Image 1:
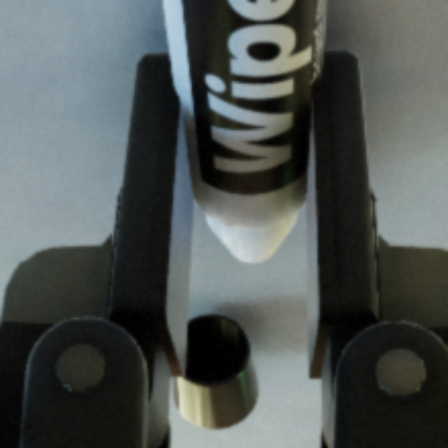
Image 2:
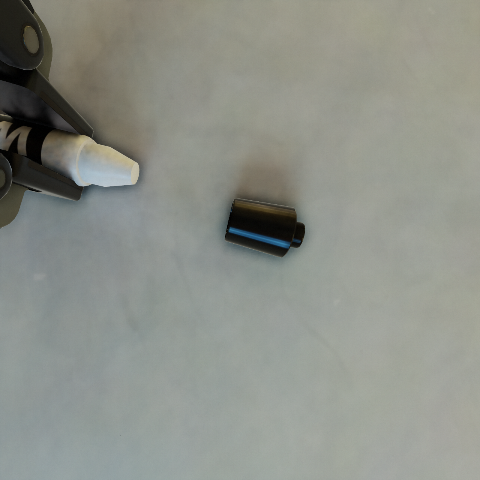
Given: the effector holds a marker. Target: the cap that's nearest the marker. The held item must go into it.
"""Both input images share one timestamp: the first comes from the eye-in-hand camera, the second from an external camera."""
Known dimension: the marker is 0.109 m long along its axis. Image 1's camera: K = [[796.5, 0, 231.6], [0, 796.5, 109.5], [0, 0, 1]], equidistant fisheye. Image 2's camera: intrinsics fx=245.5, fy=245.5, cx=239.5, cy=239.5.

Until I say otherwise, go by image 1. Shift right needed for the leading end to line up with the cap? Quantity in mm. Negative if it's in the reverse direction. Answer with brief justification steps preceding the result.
Leading end at (252, 242), cap at (210, 349)
Gap along the axis ≈ 37.5 mm
Pushed straight in, it lands at (254, 340)
Its miss has a component of 44.6 px right
Scale that way ≈ 4.95 px/mm
Offset = 44.6 / 4.95 = 9.0 mm
So: -9.0
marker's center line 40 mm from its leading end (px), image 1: (247, 70)
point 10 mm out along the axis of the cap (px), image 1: (207, 327)
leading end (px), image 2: (135, 173)
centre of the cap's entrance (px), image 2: (229, 219)
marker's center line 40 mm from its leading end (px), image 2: (20, 146)
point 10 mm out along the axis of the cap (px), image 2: (202, 213)
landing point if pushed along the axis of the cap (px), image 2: (234, 197)
